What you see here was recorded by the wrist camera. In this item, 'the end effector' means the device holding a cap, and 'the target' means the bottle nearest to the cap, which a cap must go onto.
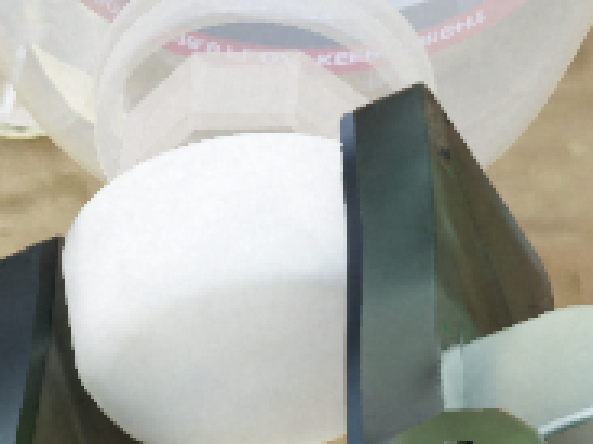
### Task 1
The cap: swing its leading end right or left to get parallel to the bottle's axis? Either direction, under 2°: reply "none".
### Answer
right

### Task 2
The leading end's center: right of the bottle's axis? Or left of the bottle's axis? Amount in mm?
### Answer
0.5 mm left

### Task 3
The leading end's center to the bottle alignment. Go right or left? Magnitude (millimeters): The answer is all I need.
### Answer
0.5 mm right

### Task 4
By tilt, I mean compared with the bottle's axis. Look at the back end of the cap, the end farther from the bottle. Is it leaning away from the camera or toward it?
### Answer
Away

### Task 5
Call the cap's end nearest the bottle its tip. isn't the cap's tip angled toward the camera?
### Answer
yes

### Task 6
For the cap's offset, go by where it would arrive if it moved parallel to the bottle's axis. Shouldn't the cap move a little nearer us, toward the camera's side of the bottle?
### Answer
No

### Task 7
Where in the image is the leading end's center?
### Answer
x=241, y=242

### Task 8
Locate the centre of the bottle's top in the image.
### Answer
x=251, y=217

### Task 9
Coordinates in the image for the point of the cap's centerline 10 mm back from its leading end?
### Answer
x=260, y=358

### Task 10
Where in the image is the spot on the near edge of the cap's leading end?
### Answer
x=261, y=130

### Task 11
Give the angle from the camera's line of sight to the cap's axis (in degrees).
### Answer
56

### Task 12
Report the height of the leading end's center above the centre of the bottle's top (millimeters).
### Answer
5.4

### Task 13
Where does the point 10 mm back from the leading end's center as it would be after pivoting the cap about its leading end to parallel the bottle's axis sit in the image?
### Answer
x=232, y=337

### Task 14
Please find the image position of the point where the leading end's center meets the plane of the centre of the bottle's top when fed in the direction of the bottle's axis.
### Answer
x=246, y=195
